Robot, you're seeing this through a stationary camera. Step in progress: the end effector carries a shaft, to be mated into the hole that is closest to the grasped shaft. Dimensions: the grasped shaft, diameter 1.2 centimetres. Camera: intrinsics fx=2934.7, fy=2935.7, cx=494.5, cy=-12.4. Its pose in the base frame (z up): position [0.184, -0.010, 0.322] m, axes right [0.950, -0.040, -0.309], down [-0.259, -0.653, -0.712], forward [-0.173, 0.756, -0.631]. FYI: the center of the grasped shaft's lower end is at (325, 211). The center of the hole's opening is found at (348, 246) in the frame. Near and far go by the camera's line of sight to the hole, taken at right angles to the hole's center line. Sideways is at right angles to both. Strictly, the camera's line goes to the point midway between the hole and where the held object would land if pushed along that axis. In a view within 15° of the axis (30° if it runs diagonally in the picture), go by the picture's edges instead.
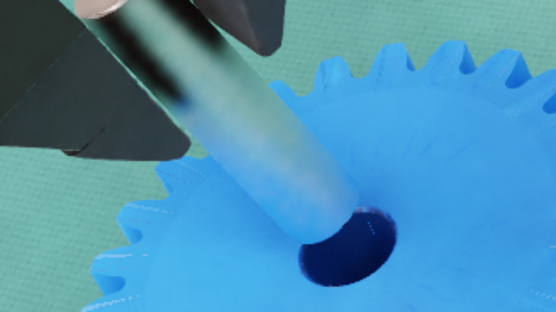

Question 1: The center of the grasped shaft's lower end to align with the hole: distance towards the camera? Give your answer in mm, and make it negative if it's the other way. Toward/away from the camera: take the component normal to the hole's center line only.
+3.2
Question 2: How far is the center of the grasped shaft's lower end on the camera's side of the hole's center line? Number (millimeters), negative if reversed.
-3.2
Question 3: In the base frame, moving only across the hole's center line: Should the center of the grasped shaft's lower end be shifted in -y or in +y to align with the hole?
-y
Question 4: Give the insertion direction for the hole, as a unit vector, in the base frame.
[0.00, 0.00, -1.00]
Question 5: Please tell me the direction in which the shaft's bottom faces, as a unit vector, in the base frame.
[0.23, -0.01, -0.97]
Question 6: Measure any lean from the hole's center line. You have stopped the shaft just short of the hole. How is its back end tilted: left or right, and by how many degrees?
Left, 13°
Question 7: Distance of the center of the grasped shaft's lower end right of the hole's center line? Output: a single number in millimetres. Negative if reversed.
-0.6
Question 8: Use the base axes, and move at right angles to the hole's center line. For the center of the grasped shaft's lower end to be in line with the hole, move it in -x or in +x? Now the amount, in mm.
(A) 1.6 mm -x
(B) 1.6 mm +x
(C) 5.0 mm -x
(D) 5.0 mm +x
B
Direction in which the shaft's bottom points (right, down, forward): [0.52, 0.63, 0.57]
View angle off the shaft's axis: 54°
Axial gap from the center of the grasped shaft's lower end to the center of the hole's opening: 4.9 mm
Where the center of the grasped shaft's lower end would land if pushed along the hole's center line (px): (337, 234)
